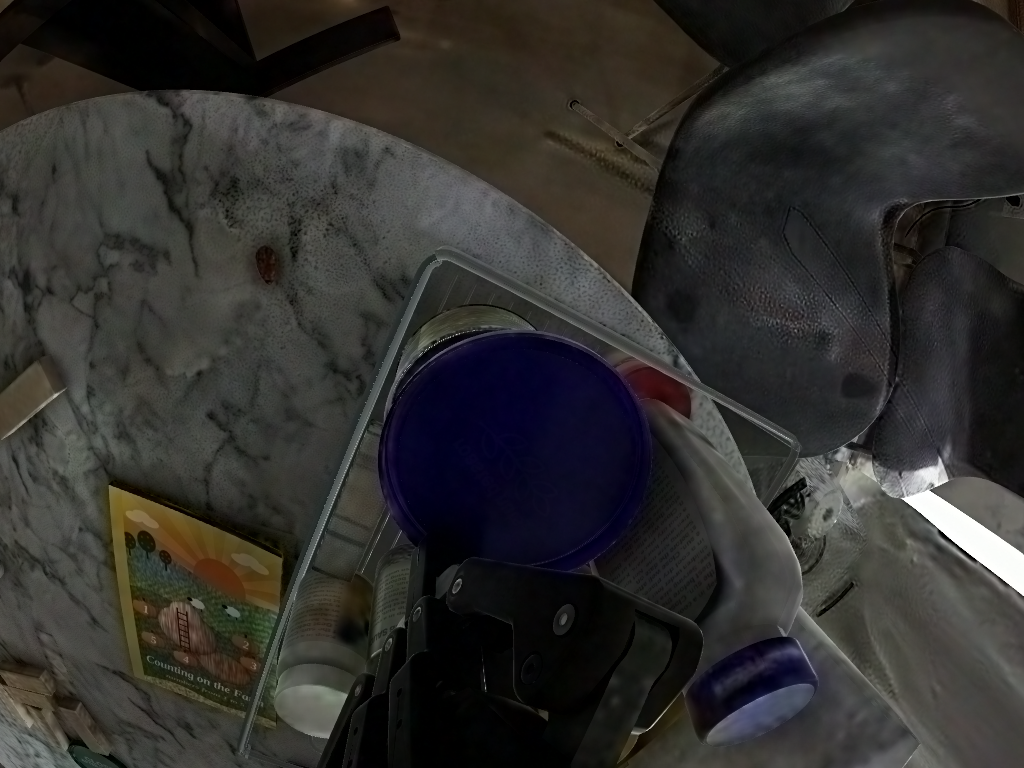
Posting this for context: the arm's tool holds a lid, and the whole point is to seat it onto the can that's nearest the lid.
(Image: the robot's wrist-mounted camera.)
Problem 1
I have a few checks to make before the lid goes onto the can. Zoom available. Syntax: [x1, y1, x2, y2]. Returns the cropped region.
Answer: [290, 130, 810, 650]
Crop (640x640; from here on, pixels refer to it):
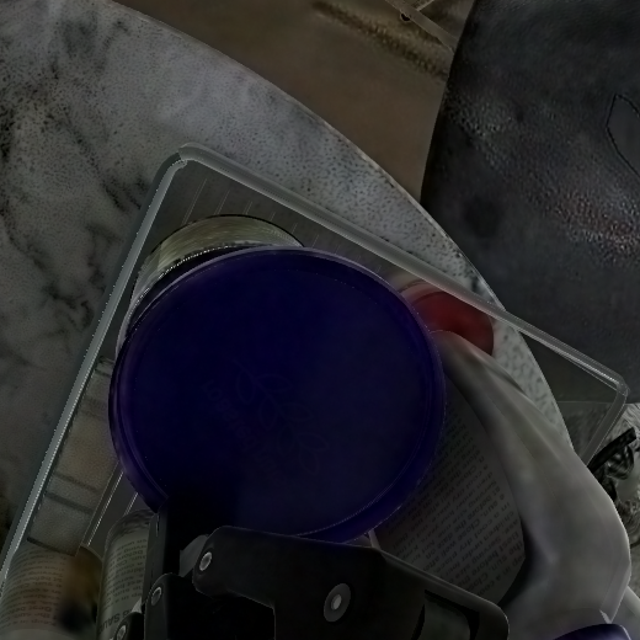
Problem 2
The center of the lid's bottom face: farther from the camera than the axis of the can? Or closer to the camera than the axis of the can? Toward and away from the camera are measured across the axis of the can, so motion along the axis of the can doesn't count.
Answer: closer
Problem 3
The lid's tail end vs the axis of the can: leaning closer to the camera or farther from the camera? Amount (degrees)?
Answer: 3 degrees closer
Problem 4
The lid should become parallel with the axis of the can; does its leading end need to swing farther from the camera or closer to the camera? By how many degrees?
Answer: 3 degrees closer
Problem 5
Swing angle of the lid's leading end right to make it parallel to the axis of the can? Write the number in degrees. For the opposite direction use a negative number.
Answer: -3
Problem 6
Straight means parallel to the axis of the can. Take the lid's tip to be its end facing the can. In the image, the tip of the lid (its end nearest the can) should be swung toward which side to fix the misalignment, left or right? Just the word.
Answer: left
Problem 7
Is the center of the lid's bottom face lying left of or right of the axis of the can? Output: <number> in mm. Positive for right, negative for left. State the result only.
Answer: 6.3
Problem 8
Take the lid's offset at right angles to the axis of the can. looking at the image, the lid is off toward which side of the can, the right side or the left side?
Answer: the right side
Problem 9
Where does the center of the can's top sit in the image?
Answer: [243, 368]
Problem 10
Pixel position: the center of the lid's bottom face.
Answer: [277, 408]
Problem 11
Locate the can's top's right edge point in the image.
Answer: [366, 332]
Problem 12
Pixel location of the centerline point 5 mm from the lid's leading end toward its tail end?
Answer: [278, 415]
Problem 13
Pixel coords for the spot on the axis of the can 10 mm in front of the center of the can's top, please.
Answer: [246, 379]
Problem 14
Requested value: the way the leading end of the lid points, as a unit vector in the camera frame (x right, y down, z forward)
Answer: [-0.07, -0.26, 0.96]
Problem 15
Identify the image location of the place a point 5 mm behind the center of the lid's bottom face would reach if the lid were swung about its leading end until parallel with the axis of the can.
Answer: [280, 416]
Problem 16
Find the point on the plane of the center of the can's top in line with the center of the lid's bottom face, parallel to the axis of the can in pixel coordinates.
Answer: [256, 346]
